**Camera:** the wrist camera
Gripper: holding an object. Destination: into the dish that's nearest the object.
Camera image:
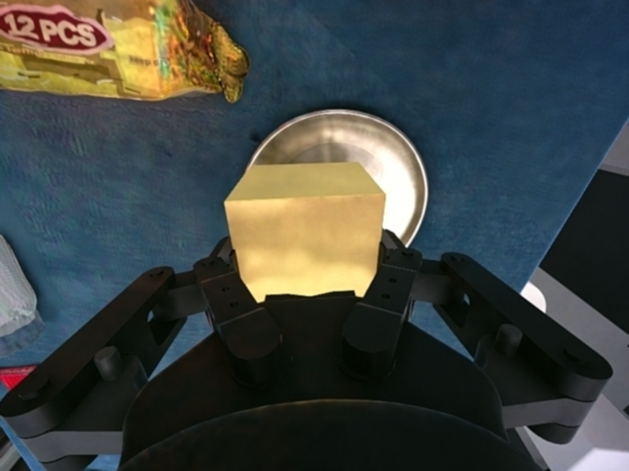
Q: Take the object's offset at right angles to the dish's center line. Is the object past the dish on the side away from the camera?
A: No

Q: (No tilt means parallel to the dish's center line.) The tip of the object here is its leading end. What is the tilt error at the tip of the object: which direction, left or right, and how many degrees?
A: Left, 3.7°

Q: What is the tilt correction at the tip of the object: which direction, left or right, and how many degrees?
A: Right, 3.7°

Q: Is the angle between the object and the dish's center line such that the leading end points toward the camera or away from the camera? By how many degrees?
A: Toward, 0.4 degrees

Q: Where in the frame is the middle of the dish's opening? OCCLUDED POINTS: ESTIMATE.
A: (333, 212)

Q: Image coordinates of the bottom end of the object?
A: (307, 212)

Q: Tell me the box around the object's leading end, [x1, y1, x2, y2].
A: [250, 161, 359, 256]

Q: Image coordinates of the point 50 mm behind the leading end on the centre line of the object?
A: (309, 247)

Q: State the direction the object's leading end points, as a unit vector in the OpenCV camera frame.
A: [-0.05, -0.46, 0.89]

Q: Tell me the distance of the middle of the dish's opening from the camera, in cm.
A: 19.3 cm

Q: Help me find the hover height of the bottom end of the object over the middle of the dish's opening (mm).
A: 3 mm

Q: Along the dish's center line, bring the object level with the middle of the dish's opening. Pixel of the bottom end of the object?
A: (307, 210)
